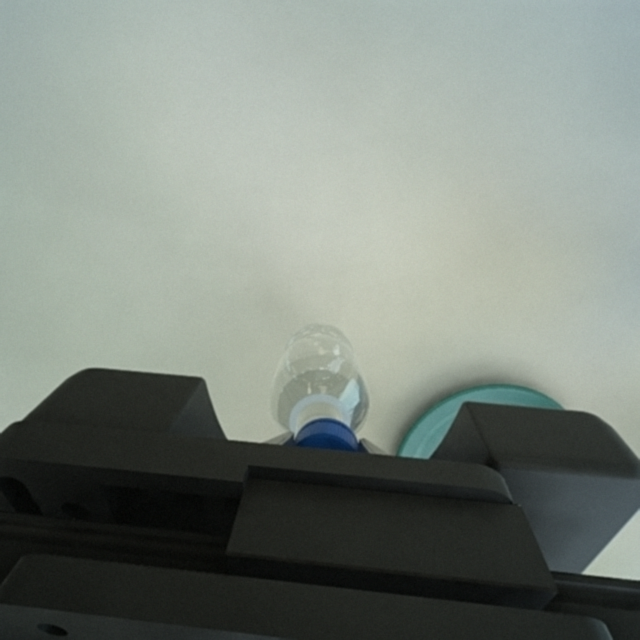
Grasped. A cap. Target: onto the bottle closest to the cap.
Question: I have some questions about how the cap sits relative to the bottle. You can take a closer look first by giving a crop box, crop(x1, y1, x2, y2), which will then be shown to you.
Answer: crop(280, 400, 380, 500)
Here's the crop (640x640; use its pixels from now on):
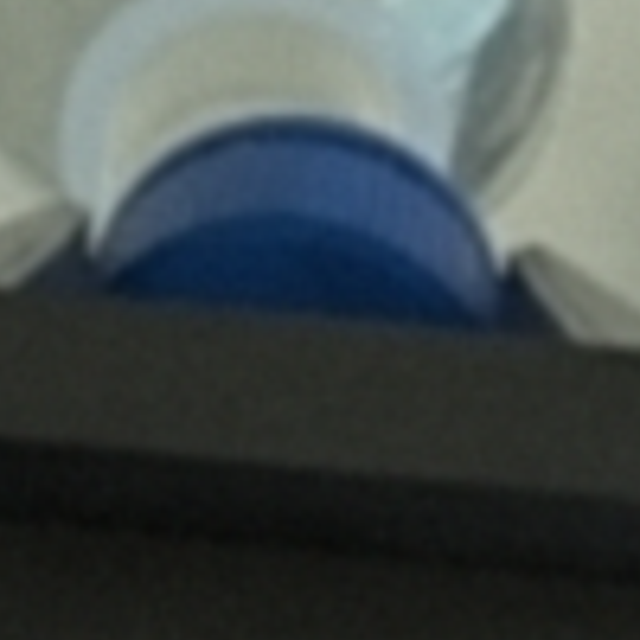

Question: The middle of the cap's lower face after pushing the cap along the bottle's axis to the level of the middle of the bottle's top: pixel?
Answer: x=293, y=234

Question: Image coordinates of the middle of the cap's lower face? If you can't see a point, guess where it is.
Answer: x=297, y=309

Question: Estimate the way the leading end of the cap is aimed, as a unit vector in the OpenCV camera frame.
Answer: [0.09, -0.17, 0.98]

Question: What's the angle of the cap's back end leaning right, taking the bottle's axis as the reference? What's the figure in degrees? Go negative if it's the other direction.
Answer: -5.5

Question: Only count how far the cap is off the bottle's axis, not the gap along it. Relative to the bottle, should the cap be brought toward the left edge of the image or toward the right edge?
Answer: It should be brought toward the left edge.

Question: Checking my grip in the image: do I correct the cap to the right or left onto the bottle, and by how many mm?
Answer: Left, 3 mm

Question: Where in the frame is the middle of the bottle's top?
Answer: x=256, y=226

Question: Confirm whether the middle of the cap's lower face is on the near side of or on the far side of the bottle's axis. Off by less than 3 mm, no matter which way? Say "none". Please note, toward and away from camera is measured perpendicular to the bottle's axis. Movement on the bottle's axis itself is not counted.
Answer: none

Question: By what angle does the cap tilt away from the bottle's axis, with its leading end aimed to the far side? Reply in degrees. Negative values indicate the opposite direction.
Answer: 1.9

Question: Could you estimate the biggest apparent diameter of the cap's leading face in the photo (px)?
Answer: 422

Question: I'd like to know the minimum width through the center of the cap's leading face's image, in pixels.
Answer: 383
